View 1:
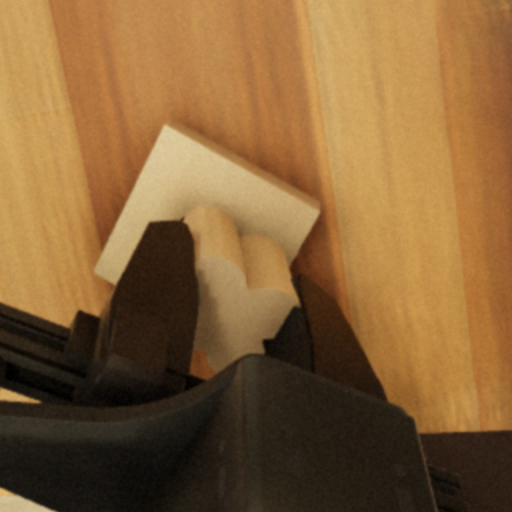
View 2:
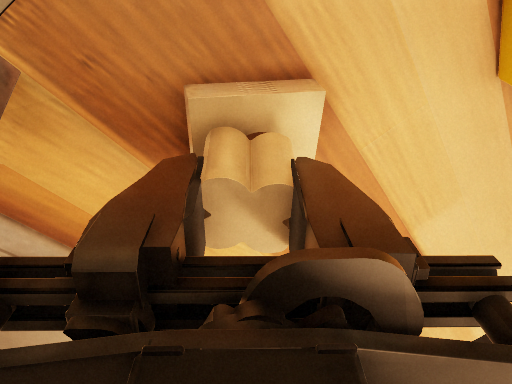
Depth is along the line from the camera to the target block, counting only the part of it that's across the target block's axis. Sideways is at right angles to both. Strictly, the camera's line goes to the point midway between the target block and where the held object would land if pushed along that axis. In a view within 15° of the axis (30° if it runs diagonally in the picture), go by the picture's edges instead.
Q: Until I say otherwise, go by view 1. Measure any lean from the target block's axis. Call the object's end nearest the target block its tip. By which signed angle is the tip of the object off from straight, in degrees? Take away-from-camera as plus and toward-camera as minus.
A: -4.0°
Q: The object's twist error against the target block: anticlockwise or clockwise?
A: The twist error is clockwise.
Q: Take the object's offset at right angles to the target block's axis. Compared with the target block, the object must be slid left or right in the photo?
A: Left
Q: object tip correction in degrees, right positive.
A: 14.3
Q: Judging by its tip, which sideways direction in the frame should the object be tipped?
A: Right
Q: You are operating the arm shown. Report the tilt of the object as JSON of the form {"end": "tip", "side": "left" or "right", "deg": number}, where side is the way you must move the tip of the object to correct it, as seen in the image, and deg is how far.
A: {"end": "tip", "side": "right", "deg": 14.3}
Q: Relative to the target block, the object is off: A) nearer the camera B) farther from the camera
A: B
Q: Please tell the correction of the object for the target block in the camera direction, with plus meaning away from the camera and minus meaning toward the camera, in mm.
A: -1 mm
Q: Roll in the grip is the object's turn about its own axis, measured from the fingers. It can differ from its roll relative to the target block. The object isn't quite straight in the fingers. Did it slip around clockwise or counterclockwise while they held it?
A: It slipped around clockwise, 7.2 degrees.
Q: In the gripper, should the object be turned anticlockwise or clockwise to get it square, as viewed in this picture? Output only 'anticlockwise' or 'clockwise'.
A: anticlockwise
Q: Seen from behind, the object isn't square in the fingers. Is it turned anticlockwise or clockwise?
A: clockwise
